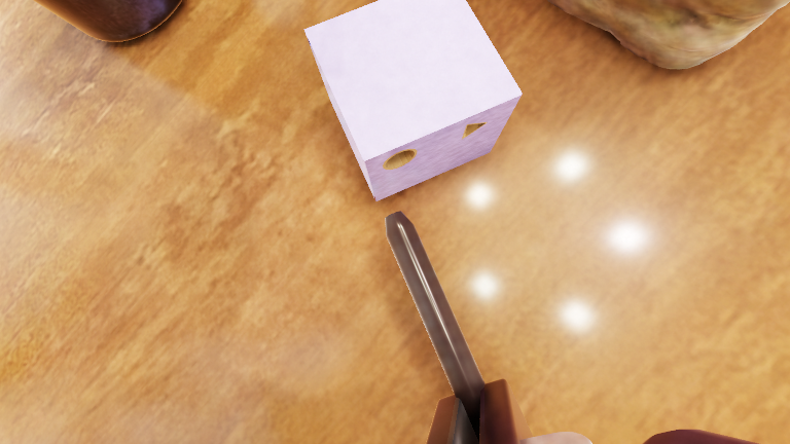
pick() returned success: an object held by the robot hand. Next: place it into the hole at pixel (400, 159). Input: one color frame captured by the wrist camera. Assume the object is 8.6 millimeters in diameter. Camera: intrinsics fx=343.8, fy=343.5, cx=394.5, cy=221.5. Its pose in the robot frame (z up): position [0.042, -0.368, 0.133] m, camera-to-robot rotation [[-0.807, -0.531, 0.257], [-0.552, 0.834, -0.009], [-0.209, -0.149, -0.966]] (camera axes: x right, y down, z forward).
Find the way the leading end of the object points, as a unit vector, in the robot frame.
[0.84, -0.54, 0.07]
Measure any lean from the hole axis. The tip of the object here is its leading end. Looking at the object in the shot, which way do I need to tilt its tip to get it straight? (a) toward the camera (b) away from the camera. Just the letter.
b
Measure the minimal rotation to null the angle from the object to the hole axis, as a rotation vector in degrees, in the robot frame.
[2, 3, 1]
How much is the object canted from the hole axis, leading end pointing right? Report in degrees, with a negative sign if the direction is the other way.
+1.0
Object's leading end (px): [393, 214]
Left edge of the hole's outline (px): [385, 166]
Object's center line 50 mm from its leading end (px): [467, 383]
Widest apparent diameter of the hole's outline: 32 px
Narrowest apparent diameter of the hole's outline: 12 px
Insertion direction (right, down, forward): [-0.40, -0.89, 0.22]
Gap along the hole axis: 14.6 mm
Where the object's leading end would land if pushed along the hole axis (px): [373, 171]
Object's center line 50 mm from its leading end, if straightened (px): [471, 386]
